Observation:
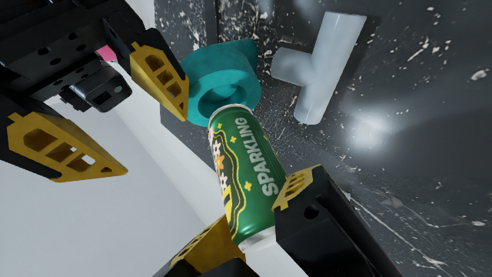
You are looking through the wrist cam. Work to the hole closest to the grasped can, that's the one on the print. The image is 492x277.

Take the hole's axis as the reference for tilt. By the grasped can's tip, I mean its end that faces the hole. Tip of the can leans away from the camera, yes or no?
Yes
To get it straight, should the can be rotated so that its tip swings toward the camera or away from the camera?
Toward the camera
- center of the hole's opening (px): (223, 103)
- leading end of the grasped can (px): (231, 122)
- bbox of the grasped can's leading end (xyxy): [207, 103, 252, 138]
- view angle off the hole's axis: 52°
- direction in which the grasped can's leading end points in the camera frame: [-0.30, -0.72, 0.62]
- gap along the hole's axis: 24 mm
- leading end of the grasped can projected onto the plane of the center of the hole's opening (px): (225, 106)
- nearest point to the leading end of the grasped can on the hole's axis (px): (230, 120)
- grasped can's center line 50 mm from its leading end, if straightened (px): (245, 162)
